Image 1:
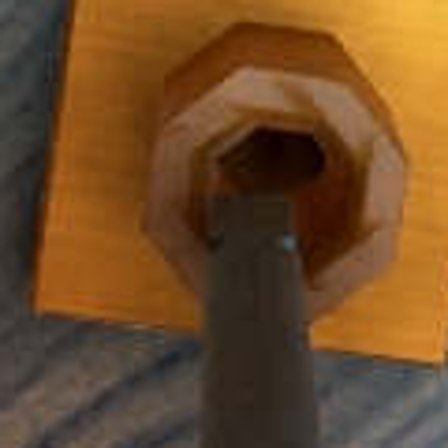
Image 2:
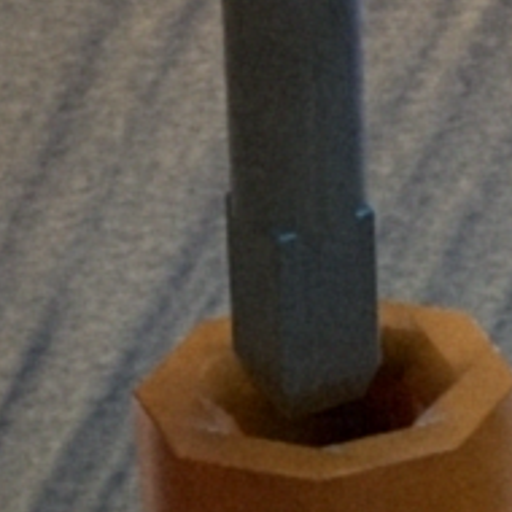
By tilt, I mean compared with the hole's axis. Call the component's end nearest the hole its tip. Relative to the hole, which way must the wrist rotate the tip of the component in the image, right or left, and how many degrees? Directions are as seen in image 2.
Right, 2 degrees
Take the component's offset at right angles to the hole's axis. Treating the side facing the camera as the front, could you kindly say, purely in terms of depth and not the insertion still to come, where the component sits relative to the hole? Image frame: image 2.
In front of it
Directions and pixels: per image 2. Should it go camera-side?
No.
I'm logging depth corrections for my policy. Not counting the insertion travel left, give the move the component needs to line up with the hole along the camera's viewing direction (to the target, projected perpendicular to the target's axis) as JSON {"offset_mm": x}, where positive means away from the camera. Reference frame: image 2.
{"offset_mm": 3}
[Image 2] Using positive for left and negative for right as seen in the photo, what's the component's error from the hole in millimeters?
+1 mm
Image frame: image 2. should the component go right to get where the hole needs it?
yes
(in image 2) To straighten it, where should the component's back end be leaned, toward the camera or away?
It should be leaned away from the camera.
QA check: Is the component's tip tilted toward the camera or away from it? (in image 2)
The tip is tilted 3° away from the camera.
